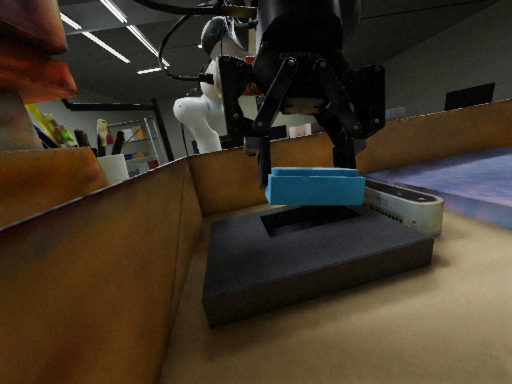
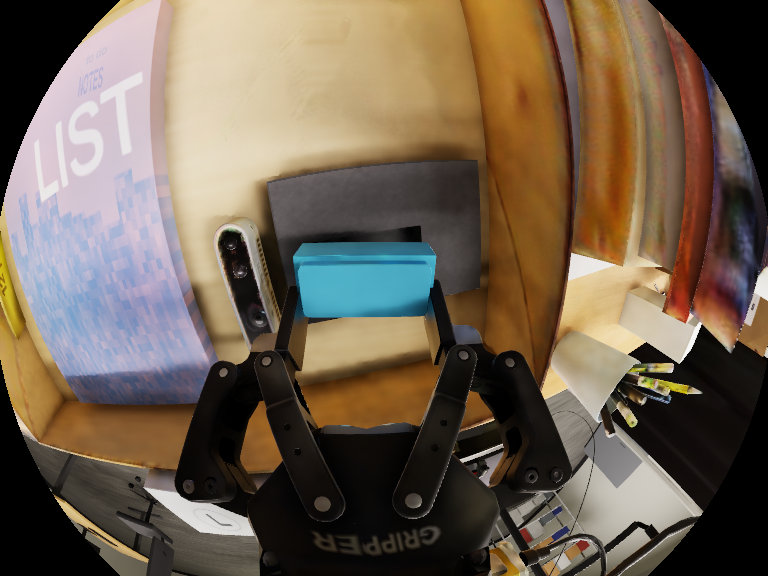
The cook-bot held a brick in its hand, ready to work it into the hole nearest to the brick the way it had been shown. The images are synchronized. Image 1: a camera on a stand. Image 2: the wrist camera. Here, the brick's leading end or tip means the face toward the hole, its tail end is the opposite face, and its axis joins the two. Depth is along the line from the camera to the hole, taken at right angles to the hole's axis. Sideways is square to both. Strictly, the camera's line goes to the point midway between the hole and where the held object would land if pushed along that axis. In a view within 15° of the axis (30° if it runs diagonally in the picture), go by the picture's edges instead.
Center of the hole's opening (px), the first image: (306, 216)
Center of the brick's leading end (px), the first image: (309, 199)
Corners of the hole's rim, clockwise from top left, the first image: (259, 216), (333, 200), (362, 215), (270, 237)
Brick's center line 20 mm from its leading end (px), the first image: (310, 173)
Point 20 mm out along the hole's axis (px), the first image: (304, 192)
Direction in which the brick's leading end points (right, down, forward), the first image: [-0.01, 0.98, 0.19]
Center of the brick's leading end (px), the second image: (365, 271)
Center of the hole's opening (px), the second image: (366, 265)
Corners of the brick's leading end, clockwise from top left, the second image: (302, 243), (427, 242), (423, 297), (308, 298)
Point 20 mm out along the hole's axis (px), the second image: (373, 276)
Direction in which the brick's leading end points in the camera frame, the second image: [-0.05, -0.45, 0.89]
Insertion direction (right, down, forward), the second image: [-0.23, -0.35, 0.91]
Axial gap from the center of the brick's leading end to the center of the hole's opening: 13 mm
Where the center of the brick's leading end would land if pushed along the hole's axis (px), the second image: (361, 264)
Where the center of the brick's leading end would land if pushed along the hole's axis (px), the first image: (310, 215)

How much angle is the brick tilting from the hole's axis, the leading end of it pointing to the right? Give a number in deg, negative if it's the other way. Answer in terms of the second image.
+12

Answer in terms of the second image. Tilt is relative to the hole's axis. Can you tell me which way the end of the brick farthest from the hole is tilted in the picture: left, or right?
Left

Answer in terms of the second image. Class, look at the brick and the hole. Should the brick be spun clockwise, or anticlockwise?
anticlockwise

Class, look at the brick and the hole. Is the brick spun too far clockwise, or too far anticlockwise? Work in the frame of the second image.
clockwise

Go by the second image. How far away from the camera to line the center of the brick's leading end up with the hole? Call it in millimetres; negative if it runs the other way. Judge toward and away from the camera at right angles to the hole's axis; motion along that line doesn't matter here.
+2

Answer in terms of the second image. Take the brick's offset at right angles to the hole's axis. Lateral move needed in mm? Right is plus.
2 mm

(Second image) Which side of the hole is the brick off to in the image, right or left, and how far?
Left, 2 mm

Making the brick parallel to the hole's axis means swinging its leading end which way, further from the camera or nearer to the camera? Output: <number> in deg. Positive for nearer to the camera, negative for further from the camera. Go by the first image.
-8

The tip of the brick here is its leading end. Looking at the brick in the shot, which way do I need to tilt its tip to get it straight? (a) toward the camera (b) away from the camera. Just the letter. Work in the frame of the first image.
b
